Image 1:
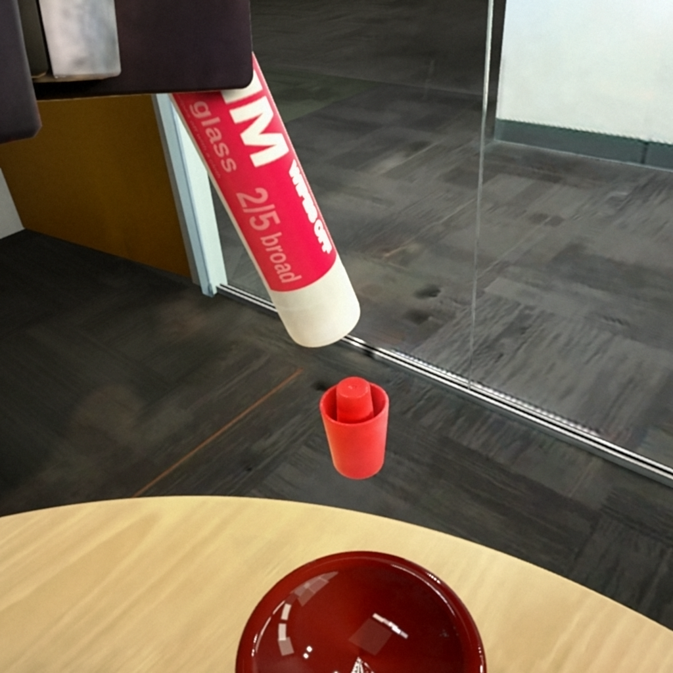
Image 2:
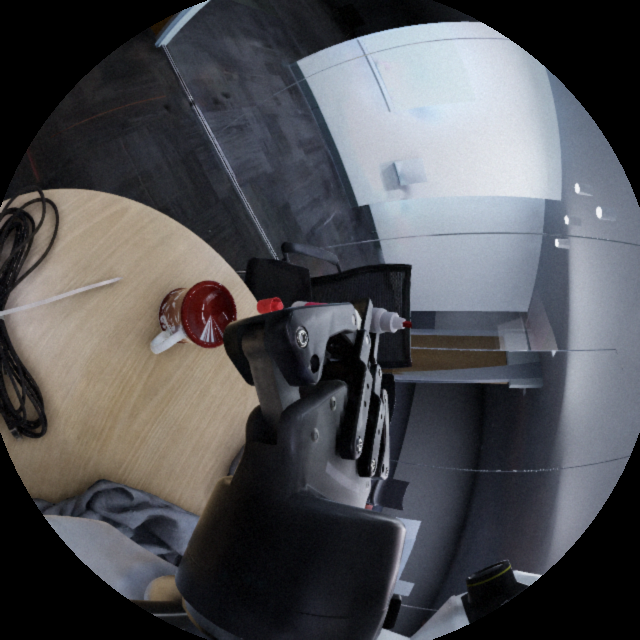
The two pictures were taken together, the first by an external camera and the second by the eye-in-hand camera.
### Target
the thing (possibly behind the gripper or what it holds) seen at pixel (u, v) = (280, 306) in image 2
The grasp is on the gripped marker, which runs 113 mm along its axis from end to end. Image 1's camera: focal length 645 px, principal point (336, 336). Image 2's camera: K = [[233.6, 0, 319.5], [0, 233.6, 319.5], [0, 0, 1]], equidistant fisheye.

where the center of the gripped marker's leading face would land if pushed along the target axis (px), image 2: (276, 311)
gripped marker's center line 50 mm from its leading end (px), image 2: (337, 315)
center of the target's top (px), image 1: (352, 386)
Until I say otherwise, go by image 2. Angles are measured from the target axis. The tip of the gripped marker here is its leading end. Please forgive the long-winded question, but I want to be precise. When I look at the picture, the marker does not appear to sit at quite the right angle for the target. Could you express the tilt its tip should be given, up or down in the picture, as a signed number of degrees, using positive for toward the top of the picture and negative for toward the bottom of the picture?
-5°
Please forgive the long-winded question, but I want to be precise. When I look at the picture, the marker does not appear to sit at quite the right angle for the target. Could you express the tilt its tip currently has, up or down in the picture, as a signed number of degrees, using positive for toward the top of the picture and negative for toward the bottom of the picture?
+5°
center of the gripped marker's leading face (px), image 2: (297, 311)
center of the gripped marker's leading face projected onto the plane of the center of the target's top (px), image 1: (332, 402)
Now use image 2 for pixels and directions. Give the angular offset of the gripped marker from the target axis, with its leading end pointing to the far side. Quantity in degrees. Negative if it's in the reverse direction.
+16
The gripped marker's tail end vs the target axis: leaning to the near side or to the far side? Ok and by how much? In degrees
near side, 16°
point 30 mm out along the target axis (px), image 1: (346, 291)
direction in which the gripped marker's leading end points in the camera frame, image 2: [-0.68, -0.10, 0.72]
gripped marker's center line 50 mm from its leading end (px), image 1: (238, 134)
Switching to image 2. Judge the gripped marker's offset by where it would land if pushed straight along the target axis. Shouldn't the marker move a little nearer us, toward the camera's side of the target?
No
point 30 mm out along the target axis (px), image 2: (305, 305)
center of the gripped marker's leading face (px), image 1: (325, 321)
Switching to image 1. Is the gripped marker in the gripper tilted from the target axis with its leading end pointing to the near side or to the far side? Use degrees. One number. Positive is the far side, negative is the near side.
+7
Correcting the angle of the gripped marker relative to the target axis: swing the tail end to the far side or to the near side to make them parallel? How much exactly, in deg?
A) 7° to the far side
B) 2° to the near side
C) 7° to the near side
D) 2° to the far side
A
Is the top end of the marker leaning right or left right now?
Left
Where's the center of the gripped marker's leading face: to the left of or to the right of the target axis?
left
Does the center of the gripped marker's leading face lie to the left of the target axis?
yes
